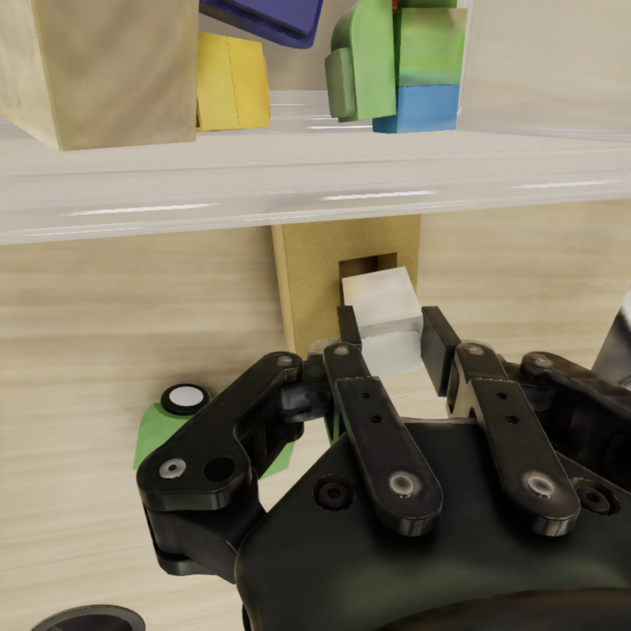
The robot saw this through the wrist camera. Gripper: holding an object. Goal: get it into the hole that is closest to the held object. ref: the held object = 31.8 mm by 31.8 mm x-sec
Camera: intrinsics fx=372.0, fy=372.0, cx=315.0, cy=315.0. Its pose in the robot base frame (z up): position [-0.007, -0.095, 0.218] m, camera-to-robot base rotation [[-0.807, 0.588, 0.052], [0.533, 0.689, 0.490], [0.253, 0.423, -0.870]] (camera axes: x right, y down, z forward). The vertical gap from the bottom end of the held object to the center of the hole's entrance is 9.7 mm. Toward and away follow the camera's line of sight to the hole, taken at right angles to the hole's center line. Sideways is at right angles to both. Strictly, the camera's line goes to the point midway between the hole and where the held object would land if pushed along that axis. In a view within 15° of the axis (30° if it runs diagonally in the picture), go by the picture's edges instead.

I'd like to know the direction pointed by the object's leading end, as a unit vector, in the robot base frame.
[-0.33, -0.06, -0.94]
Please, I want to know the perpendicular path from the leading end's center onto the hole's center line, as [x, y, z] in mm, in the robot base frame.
[-0.7, -2.9, 0.0]
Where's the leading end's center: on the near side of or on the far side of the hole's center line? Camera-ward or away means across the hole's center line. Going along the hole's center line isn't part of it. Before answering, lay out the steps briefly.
Leading end at [376, 296], hole at [368, 285]
Gap along the axis ≈ 9.7 mm
Pushed straight in, it lands at [369, 290]
Its miss has a component of 4.2 px to the far side
Scale that way ≈ 1.56 px/mm
Offset = 4.2 / 1.56 = 2.7 mm
Answer: Far side
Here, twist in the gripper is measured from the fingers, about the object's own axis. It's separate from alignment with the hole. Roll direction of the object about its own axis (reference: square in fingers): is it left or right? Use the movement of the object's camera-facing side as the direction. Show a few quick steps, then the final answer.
Across its leading end, its midline runs from [347, 302] to [407, 291]
Square in the fingers, that would run from [346, 297] to [407, 296]
So it's rolled about 12° left
Answer: Left
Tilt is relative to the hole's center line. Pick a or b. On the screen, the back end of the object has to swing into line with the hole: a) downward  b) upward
b
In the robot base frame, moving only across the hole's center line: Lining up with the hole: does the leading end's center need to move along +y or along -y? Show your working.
Move toward the bottom of the picture ≈ -1.3 mm, along [0.98, 0.21, 0.00]
Move to the far side ≈ -2.7 mm, along [-0.21, 0.98, 0.00]
y: -1.3 × 0.21 + -2.7 × 0.98 = -2.9 mm
Answer: -y
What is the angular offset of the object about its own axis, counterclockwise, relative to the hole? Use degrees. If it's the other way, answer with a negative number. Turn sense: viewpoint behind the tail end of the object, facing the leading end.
11
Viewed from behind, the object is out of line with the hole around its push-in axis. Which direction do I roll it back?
Clockwise
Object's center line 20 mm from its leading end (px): [382, 321]
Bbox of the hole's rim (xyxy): [338, 252, 397, 317]
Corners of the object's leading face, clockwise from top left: [341, 278], [405, 265], [409, 314], [351, 324]
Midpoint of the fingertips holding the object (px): [383, 326]
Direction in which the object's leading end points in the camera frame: [-0.01, -0.64, 0.77]
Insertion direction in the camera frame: [-0.25, -0.42, 0.87]
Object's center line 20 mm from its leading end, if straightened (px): [393, 312]
